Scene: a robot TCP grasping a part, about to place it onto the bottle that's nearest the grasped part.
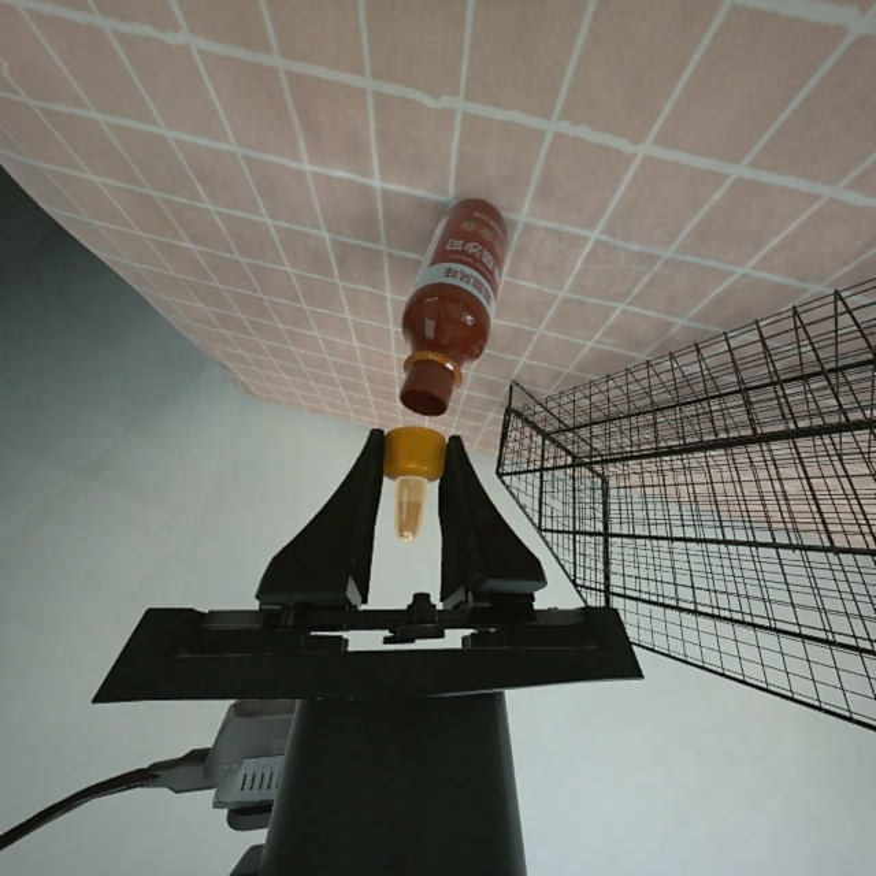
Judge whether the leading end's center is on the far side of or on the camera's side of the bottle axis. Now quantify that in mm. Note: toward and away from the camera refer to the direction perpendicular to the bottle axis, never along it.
16.0 mm to the far side
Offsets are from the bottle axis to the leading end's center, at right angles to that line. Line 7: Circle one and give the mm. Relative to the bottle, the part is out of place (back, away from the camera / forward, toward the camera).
Back, away from the camera, 16.0 mm
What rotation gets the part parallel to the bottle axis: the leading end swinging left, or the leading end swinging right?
right
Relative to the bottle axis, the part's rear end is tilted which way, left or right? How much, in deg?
12 deg right
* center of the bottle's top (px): [423, 403]
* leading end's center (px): [415, 439]
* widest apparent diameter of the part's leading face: 62 px
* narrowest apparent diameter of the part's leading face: 25 px
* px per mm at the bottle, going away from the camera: 1.1
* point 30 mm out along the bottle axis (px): [405, 460]
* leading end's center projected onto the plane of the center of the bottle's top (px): [421, 419]
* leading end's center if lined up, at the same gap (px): [416, 426]
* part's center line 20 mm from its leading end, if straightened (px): [404, 475]
